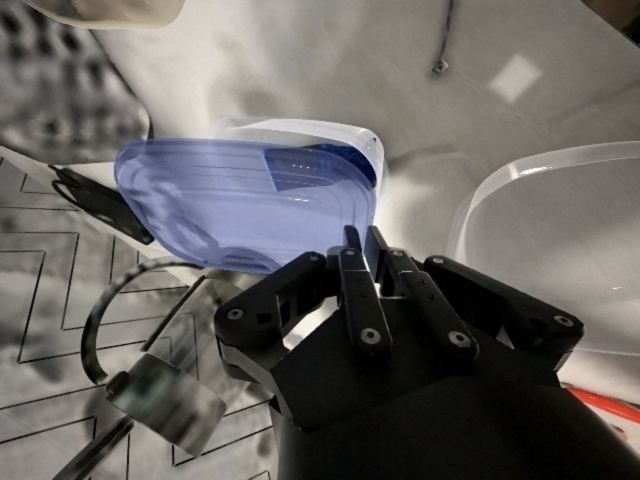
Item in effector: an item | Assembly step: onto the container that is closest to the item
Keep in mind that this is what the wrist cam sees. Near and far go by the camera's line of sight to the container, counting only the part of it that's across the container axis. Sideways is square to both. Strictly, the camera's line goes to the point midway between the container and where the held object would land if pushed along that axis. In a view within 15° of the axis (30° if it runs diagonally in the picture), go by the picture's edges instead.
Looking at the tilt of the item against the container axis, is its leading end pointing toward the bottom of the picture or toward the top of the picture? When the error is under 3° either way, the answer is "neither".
up
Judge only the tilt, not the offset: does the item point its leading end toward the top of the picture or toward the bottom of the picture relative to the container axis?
up
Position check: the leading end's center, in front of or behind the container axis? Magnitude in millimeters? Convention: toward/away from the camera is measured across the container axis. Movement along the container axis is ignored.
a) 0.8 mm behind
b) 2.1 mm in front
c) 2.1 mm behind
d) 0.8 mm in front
c
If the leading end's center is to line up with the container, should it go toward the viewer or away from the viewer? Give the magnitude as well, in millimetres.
toward, 2.1 mm
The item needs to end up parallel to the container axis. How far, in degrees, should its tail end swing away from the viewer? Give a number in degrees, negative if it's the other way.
+5
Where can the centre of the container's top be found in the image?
x=287, y=197
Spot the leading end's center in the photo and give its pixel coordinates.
x=253, y=222
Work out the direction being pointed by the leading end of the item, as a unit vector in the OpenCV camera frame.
[0.08, -0.78, 0.63]
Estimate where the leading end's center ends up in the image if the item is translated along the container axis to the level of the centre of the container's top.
x=282, y=194
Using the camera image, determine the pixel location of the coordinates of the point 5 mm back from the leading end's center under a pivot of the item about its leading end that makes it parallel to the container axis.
x=249, y=226
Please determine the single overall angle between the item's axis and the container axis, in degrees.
21°
